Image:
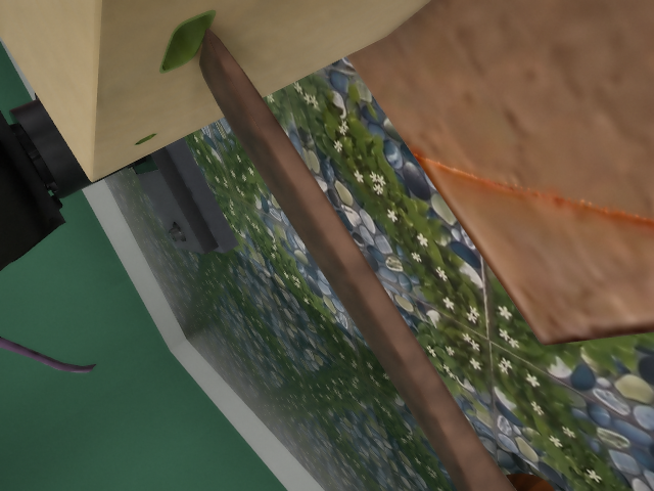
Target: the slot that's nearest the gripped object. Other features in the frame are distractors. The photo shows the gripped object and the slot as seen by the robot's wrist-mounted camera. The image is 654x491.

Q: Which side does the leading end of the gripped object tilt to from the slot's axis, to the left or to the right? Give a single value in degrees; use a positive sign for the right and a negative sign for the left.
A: -3.2
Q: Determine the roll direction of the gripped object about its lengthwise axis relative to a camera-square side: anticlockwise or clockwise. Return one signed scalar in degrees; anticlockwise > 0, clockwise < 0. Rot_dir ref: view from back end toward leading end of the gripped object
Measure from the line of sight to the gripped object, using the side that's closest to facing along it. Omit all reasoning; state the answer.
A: -13.3
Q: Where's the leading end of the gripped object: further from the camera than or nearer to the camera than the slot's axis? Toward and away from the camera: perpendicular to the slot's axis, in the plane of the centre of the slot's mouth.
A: Further
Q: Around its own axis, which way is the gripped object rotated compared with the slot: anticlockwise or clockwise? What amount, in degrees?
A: Anticlockwise, 7.8 degrees
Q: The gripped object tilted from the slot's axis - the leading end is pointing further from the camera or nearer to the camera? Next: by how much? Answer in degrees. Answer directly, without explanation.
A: Nearer, 0.3 degrees
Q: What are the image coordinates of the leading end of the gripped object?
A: x=203, y=47
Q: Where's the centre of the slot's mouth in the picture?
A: x=185, y=44
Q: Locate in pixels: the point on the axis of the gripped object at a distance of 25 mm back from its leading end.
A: x=317, y=228
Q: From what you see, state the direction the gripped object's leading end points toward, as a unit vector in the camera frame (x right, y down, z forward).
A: [-0.53, -0.83, -0.16]
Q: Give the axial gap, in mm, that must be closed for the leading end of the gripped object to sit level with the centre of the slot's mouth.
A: 1 mm
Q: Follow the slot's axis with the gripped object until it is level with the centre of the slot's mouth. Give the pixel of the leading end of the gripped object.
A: x=199, y=41
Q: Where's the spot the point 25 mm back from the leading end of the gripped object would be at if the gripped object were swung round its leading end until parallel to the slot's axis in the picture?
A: x=308, y=234
